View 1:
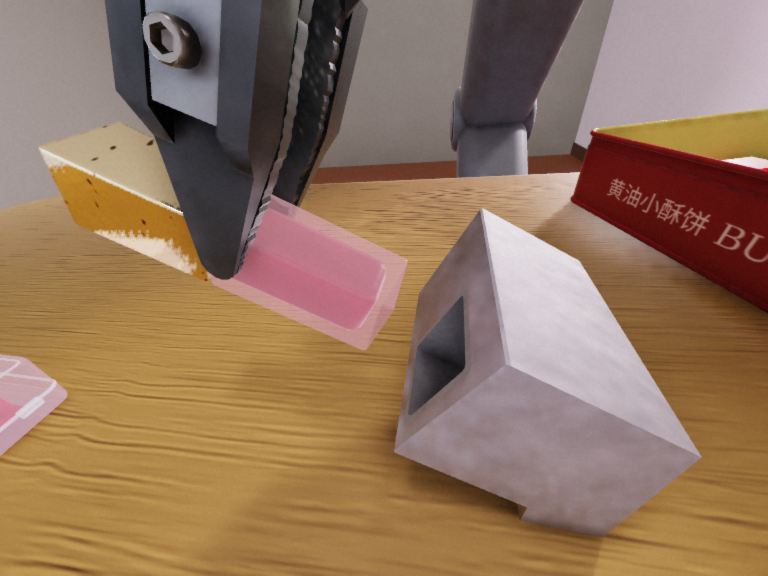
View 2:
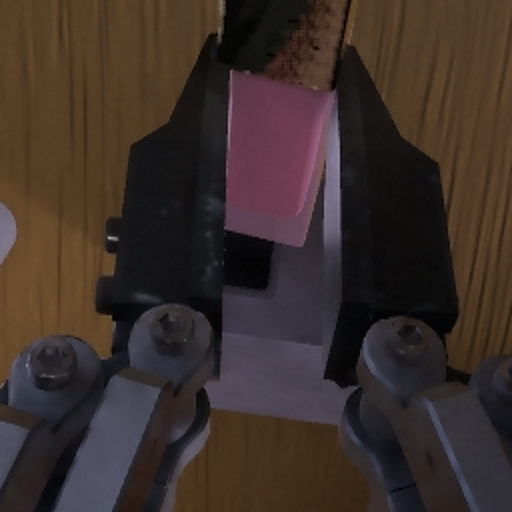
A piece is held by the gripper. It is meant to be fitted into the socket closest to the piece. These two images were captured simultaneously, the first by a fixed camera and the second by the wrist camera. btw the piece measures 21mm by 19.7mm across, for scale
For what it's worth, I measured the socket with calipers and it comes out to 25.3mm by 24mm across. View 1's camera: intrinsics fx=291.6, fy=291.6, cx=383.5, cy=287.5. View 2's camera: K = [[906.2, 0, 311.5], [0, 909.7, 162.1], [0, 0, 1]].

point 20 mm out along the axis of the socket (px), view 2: (223, 180)
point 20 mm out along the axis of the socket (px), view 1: (365, 322)
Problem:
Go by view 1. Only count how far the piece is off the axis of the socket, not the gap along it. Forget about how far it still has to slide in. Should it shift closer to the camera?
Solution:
Yes
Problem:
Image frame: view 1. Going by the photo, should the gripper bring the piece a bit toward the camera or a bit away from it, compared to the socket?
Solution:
A bit toward the camera, 6.9 mm.
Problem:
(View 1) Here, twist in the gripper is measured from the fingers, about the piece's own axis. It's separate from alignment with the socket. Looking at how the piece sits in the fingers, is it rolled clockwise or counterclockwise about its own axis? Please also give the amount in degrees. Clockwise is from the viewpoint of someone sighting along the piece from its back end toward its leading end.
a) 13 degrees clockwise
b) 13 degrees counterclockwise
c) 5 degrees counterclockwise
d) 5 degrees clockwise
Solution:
a
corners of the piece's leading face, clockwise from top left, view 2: (234, 148), (323, 170), (302, 250), (207, 227)
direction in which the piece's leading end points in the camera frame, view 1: [0.90, 0.42, 0.10]
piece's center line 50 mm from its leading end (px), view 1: (214, 226)
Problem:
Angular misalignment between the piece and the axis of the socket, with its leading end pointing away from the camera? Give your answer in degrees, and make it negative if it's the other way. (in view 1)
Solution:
-1
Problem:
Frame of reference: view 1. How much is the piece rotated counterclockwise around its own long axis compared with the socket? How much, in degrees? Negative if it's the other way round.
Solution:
-6
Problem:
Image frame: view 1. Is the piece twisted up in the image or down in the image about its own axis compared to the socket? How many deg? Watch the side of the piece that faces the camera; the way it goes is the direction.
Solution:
down, 6 degrees
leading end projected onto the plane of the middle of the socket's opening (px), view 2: (262, 237)
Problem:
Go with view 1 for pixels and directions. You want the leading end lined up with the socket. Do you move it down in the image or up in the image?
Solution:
down
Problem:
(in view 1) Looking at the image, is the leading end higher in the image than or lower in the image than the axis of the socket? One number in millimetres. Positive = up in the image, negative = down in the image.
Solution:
6.2
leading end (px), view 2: (267, 197)
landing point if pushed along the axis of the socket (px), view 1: (437, 330)
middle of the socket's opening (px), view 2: (220, 233)
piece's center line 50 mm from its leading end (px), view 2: (291, 19)
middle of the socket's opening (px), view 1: (435, 355)
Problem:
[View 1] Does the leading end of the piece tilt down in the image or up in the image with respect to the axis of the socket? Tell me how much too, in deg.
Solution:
up, 1 degree
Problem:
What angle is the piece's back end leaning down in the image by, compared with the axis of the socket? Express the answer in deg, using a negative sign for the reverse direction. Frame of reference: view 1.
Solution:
1
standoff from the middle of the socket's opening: 15.7 mm
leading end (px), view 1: (387, 306)
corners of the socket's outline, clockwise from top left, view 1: (463, 293), (465, 368), (407, 418), (417, 346)
